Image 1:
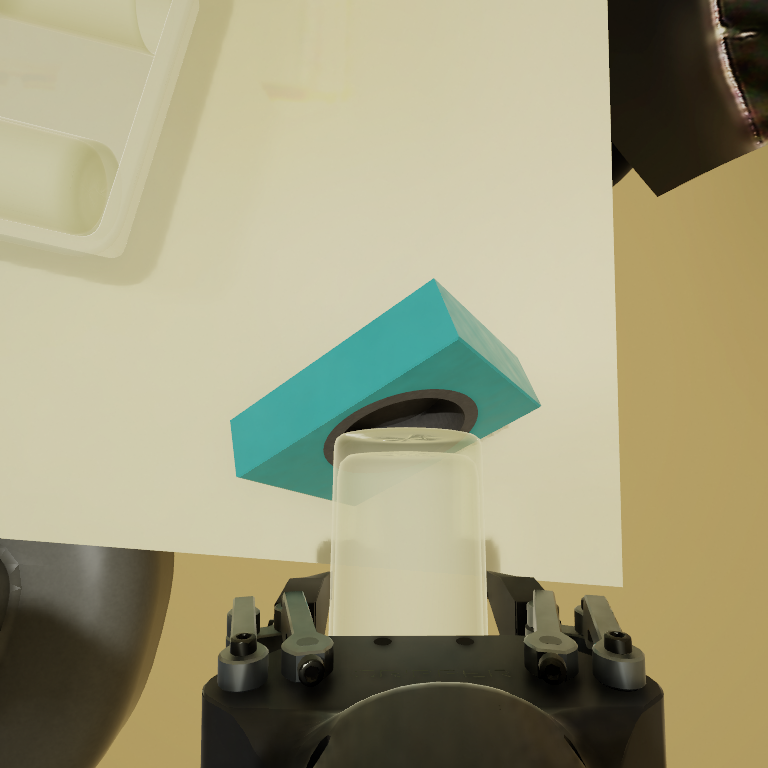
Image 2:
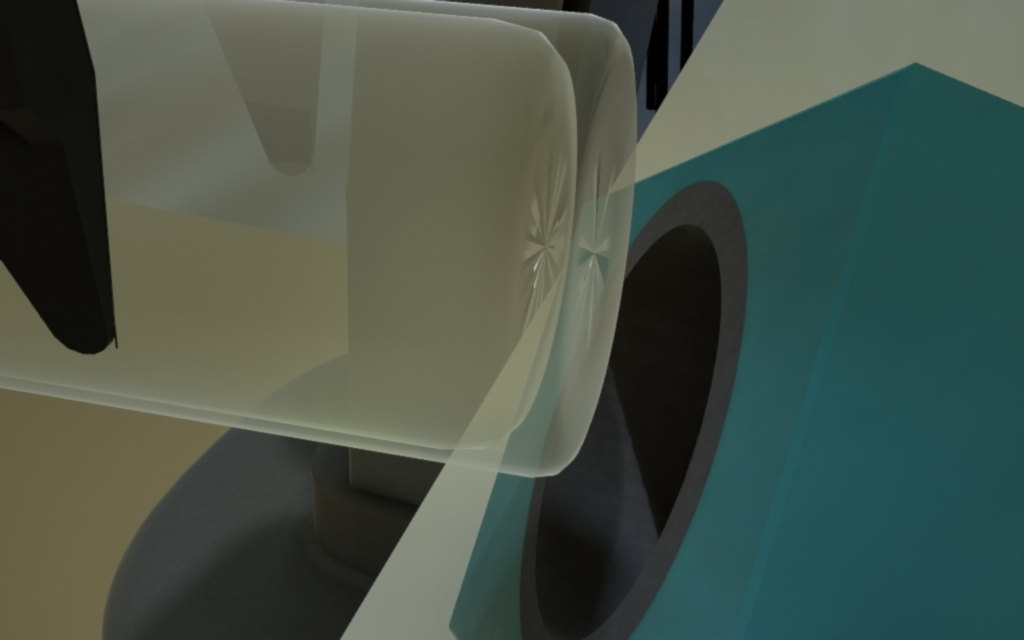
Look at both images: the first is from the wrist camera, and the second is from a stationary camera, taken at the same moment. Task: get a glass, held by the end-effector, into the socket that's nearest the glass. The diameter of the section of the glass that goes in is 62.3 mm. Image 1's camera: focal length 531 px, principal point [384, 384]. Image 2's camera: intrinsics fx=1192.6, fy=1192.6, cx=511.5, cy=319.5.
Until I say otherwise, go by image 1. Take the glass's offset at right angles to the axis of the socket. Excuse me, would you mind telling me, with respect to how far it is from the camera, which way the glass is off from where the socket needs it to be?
Too near the camera
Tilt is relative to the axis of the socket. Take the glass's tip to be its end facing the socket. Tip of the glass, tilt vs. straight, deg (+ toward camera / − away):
19°
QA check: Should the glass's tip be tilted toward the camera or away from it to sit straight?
The tip should be tilted 19° away from the camera.
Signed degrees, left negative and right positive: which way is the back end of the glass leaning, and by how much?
-17°
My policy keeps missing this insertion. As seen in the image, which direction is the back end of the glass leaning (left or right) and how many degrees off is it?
Left, 17 degrees
